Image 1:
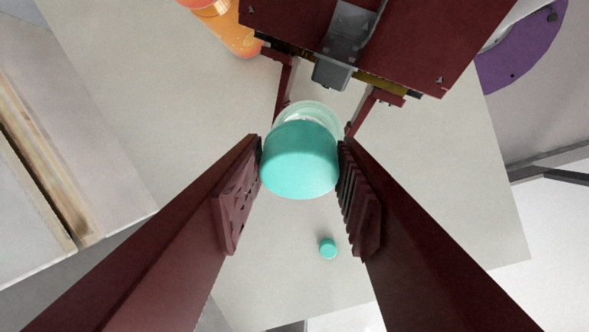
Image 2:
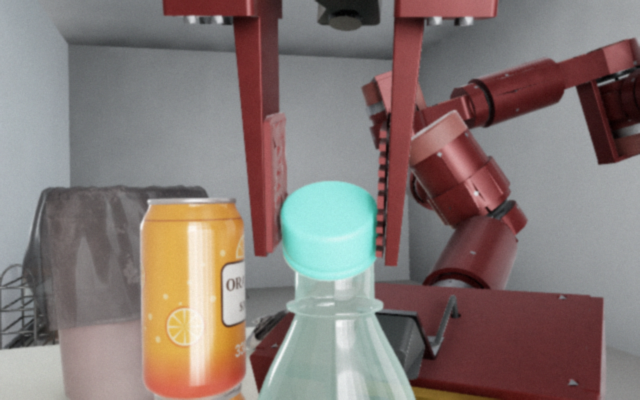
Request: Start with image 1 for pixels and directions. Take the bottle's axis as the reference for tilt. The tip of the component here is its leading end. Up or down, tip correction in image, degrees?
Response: Down 37°

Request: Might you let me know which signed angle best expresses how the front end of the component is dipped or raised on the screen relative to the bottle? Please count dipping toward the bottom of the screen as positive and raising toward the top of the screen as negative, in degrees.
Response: -37°

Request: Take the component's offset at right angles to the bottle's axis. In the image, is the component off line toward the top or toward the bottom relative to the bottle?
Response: Toward the bottom

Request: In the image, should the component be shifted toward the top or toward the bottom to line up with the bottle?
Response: Toward the top

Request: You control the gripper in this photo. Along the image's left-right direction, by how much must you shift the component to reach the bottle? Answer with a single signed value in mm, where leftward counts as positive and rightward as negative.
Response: -0.8 mm

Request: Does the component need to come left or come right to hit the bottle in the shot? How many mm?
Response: Right, 0.8 mm

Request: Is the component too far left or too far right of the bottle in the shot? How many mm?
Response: Left, 0.8 mm

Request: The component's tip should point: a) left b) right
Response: b

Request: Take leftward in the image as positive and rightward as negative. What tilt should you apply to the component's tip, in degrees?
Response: -2°
